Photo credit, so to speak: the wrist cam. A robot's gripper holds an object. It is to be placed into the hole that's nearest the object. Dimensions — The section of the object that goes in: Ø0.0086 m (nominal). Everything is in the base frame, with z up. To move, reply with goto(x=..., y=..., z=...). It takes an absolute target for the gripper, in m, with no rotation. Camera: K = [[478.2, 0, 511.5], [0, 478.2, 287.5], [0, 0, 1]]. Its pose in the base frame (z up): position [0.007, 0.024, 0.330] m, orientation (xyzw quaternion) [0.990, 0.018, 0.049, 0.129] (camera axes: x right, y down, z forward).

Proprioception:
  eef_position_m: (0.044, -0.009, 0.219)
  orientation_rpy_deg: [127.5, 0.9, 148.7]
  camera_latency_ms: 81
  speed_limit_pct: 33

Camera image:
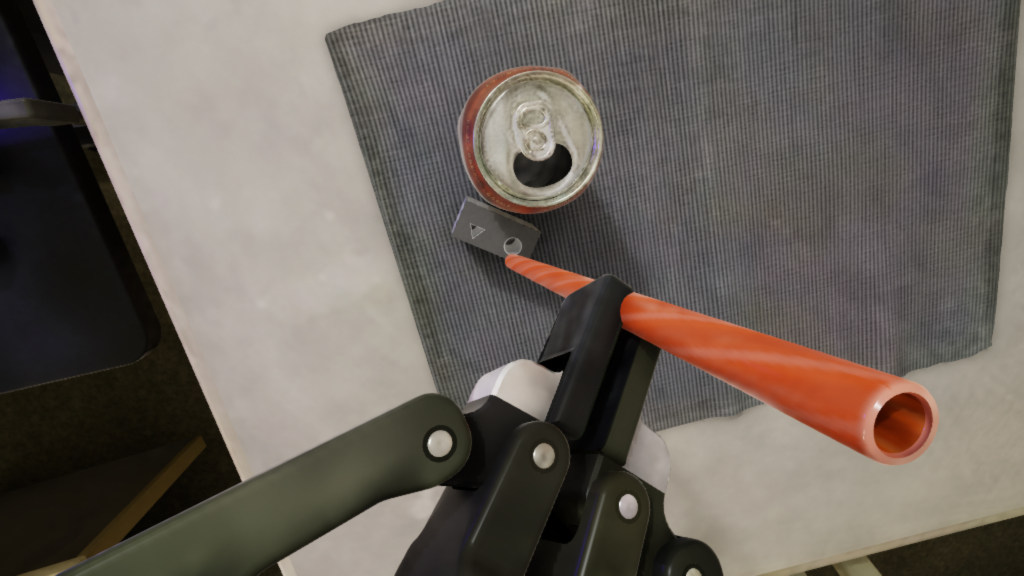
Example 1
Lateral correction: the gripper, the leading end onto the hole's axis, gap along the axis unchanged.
goto(x=0.046, y=-0.005, z=0.219)
